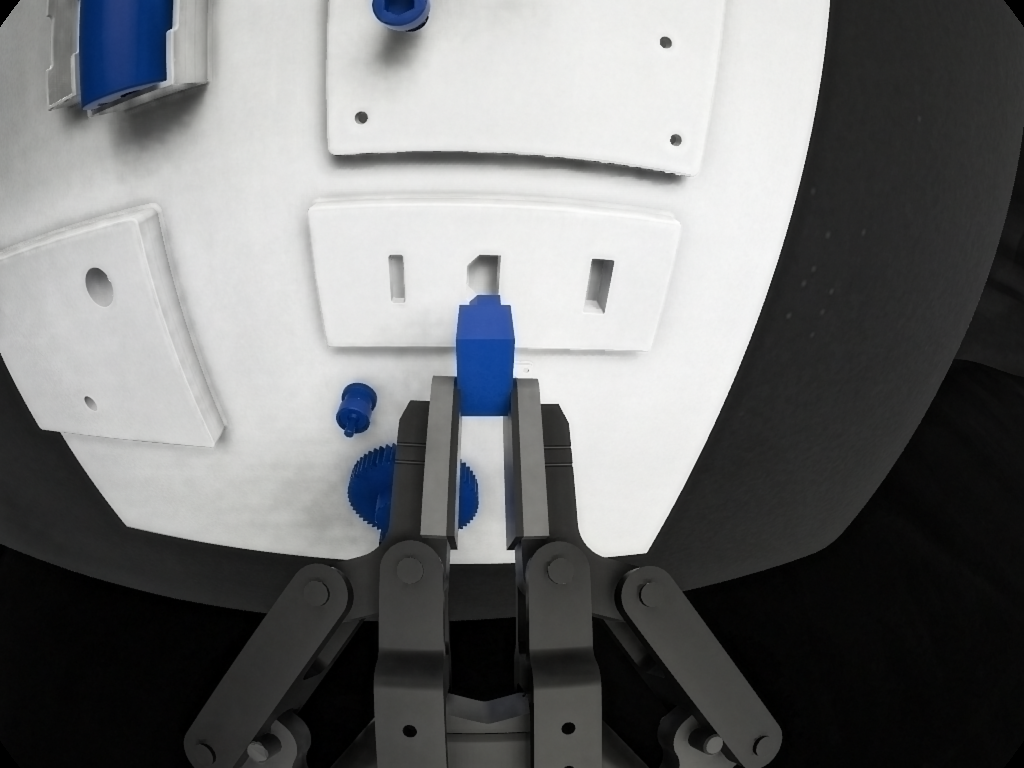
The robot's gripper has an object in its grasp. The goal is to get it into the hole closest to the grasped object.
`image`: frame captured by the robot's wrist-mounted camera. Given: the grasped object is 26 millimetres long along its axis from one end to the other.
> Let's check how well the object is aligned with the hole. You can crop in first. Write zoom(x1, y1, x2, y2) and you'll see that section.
zoom(380, 190, 590, 400)
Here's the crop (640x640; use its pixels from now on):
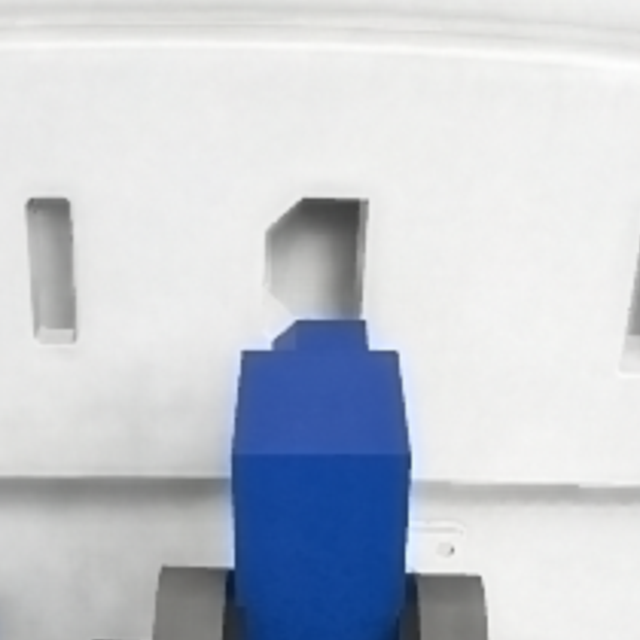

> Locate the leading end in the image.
(318, 403)

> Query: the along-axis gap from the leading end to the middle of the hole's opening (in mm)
22.8 mm

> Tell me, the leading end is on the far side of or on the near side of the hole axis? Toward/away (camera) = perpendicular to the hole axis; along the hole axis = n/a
Far side

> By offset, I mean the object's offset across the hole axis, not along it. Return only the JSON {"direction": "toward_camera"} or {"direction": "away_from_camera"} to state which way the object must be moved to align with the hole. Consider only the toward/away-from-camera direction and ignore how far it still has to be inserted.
{"direction": "toward_camera"}

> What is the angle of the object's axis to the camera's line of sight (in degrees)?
28°

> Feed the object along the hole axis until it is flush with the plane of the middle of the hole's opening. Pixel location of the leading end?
(313, 297)

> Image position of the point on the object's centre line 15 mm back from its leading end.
(319, 495)

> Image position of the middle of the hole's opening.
(313, 283)

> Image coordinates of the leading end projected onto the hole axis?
(318, 388)
